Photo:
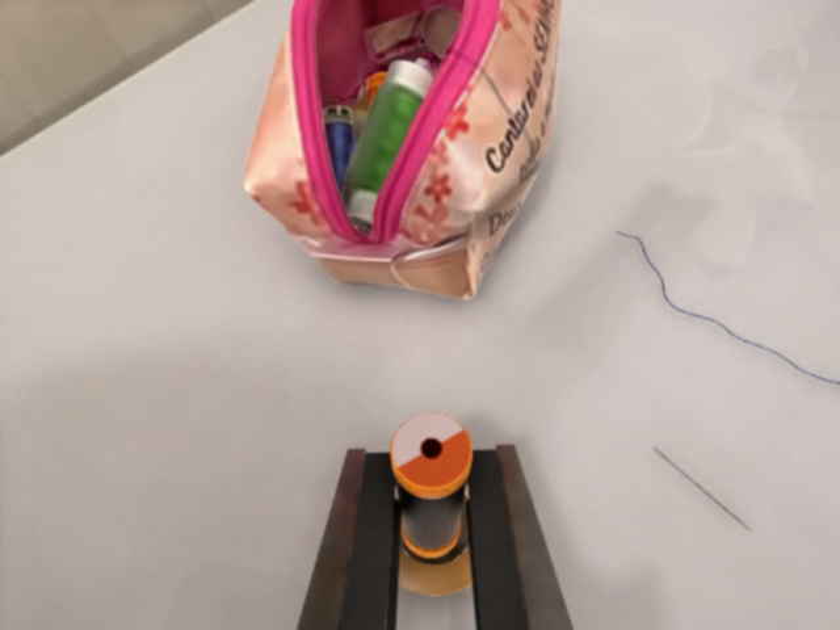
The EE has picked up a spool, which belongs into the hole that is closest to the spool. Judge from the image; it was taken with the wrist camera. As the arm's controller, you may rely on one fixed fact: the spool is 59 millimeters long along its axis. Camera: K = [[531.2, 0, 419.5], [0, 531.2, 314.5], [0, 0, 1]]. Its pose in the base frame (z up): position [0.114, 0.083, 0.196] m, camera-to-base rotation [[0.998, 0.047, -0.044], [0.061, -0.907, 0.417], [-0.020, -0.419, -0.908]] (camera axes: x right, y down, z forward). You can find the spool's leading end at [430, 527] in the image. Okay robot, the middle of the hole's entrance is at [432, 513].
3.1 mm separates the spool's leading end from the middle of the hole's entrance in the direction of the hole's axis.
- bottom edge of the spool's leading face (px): [431, 558]
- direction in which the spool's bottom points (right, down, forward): [0.01, 0.60, 0.80]
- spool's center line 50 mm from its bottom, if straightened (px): [430, 513]
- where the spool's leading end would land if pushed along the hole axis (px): [430, 527]
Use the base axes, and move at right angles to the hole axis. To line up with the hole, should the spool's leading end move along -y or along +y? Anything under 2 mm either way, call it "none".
+y
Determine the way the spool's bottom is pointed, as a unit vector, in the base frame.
[0.01, -0.22, -0.98]
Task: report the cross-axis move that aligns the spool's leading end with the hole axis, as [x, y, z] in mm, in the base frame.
[0.4, 4.0, 0.0]
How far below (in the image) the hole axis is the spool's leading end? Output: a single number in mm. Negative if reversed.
4.0
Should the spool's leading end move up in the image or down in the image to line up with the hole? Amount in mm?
up, 4.0 mm
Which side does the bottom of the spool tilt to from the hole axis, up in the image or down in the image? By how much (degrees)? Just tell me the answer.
down, 12°
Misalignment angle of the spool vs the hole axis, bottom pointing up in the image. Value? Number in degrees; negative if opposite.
-12
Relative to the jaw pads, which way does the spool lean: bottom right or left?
left
